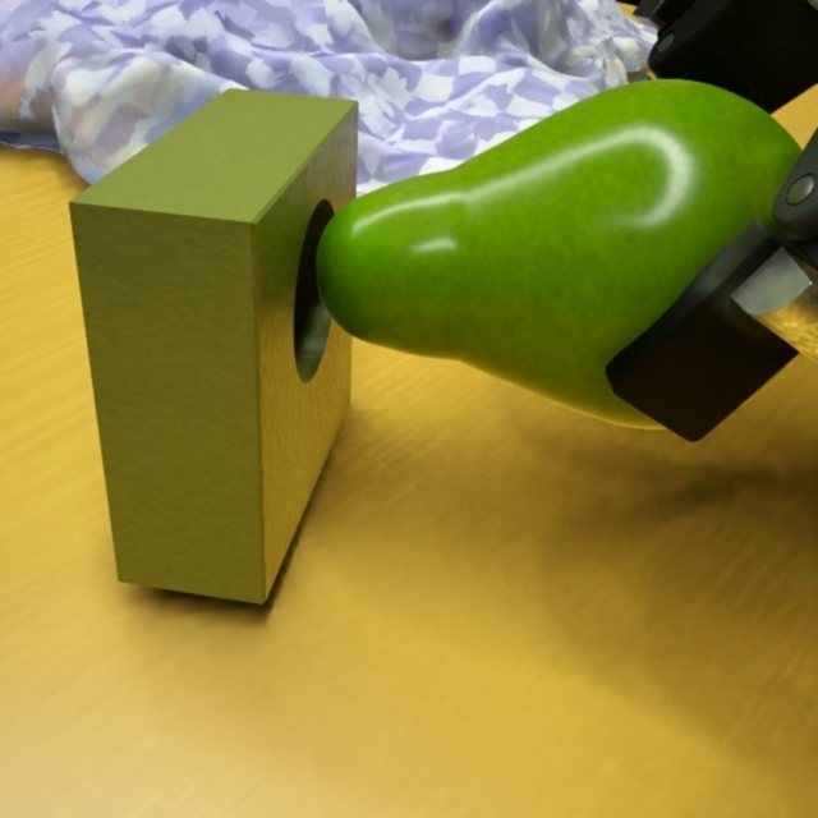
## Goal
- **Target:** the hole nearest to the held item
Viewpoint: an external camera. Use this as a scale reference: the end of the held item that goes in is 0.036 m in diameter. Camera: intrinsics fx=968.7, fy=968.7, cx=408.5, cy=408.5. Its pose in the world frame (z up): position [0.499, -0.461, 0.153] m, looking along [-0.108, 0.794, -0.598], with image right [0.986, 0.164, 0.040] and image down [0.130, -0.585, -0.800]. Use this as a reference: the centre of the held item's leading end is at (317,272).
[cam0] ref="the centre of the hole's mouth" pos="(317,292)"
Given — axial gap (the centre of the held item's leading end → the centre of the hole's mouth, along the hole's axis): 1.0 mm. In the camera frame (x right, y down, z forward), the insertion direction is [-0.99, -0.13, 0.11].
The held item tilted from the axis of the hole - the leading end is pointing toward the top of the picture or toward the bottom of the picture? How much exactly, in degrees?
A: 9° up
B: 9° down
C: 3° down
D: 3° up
B
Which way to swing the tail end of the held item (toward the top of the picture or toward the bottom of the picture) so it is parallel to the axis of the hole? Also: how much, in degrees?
9° down
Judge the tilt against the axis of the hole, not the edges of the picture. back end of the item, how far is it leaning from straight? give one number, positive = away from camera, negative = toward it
+9°
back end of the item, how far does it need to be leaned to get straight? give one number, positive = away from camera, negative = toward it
-9°
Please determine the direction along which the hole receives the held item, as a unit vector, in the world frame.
[-1.00, 0.00, 0.00]
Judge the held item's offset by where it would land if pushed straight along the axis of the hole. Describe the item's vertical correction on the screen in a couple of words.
Move it down
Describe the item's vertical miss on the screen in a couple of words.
Too far up
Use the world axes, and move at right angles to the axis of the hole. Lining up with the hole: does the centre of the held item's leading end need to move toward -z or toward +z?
-z
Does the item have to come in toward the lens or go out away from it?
out
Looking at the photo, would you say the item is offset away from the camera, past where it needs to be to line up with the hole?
No
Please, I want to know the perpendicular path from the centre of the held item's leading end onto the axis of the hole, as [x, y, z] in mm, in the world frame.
[0.0, 3.6, -6.8]
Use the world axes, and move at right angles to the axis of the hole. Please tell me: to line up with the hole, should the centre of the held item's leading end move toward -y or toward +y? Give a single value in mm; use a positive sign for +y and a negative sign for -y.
3.6
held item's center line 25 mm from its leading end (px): (442,267)
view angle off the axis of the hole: 78°
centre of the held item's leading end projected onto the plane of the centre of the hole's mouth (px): (312,271)
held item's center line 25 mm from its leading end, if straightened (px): (441,286)
